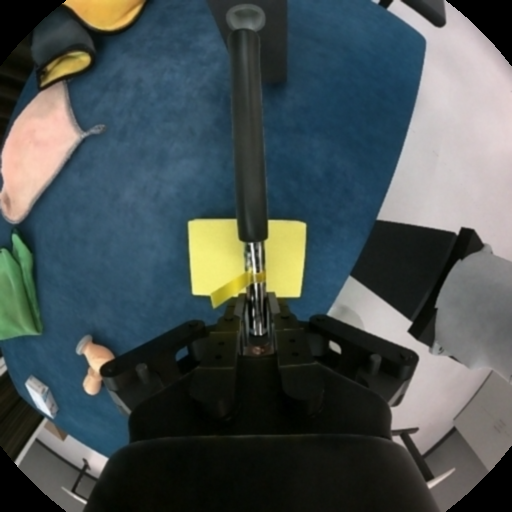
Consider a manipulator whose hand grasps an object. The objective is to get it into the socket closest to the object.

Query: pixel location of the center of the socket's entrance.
(245, 19)
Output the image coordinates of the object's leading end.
(243, 37)
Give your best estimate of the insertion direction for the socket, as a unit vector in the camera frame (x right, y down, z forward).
[-0.04, -0.98, -0.22]
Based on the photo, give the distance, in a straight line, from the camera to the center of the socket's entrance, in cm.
17.2 cm
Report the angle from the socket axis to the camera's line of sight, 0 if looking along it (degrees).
40.6
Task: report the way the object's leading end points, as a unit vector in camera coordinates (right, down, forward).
[-0.05, -0.95, -0.31]
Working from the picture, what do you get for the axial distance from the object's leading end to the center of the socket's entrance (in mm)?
19.4
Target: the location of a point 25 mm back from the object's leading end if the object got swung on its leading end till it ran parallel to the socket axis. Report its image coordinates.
(244, 65)
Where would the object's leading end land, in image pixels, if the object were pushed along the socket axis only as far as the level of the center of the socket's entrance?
(243, 19)
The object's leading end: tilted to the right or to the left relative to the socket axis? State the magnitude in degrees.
0.4 deg left
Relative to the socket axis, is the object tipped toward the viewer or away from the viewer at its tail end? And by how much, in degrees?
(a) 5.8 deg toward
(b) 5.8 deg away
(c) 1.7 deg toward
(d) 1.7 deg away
b
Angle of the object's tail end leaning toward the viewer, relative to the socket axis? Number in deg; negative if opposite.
-5.8
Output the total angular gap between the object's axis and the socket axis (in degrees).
5.8
